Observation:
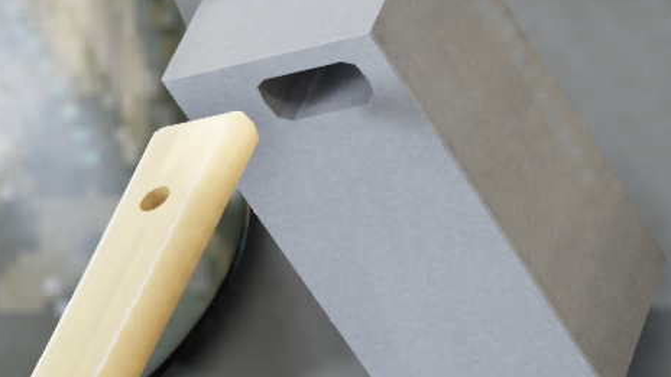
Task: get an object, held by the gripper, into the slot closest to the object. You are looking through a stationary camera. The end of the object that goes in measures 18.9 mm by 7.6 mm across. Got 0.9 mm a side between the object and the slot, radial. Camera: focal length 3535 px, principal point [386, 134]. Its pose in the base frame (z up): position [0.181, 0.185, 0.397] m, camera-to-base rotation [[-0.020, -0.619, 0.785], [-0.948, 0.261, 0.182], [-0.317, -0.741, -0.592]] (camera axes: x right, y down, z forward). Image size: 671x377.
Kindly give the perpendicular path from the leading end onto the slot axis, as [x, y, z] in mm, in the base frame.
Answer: [-4.2, -11.8, -4.9]
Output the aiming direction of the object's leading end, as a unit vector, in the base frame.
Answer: [0.94, -0.34, -0.01]
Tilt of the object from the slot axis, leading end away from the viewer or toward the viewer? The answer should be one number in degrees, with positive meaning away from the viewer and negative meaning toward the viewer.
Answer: 0
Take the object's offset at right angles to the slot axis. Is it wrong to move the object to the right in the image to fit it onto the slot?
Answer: No
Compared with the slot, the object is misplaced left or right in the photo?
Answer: Left
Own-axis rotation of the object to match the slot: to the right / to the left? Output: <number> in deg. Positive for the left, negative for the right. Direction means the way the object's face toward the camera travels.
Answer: 0
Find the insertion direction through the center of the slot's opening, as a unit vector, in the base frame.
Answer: [0.94, -0.33, 0.00]
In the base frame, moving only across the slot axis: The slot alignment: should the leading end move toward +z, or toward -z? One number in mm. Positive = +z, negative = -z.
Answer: -5
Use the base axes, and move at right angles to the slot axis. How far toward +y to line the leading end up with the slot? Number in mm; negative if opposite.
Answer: -12
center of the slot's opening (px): [316, 91]
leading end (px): [209, 129]
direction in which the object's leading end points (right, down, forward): [0.31, -0.67, 0.68]
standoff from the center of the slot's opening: 14 mm
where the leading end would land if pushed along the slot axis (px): [238, 72]
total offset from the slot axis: 13 mm
